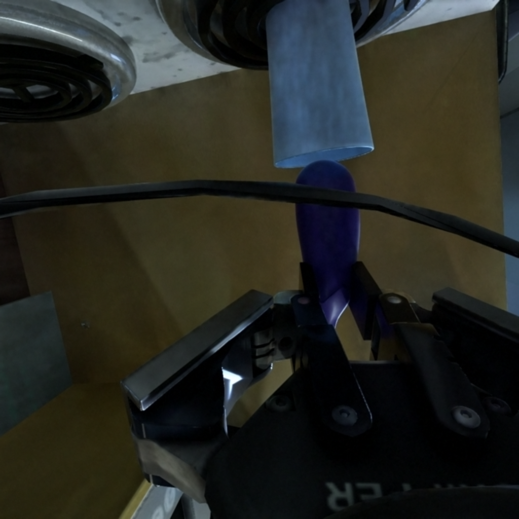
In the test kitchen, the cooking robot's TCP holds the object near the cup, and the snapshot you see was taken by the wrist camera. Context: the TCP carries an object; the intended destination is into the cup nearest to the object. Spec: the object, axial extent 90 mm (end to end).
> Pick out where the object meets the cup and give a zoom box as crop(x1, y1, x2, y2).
crop(190, 80, 490, 380)
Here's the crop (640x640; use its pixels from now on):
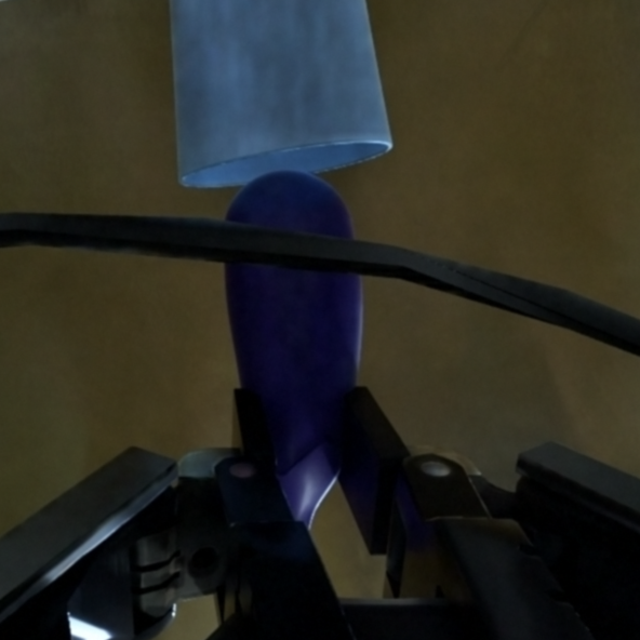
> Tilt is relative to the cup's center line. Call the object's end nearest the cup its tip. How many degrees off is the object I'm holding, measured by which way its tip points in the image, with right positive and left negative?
1.6°
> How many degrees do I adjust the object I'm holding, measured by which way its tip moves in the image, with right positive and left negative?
-1.6°
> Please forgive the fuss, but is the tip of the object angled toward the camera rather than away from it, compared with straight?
No
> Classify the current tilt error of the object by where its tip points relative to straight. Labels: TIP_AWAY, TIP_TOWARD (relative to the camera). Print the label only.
TIP_AWAY
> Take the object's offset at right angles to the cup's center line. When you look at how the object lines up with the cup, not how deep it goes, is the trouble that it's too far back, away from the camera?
Yes
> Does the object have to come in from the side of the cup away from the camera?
Yes
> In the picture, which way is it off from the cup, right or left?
left
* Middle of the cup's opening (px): (282, 166)
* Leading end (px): (280, 172)
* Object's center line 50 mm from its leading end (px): (297, 380)
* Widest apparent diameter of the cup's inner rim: 207 px
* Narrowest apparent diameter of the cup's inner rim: 26 px
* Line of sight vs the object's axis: 71.4 deg
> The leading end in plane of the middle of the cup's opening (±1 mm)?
Yes
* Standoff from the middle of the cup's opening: 0.06 cm
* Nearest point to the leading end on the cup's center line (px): (282, 169)
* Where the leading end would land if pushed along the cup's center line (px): (280, 170)
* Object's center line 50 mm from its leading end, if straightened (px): (303, 377)
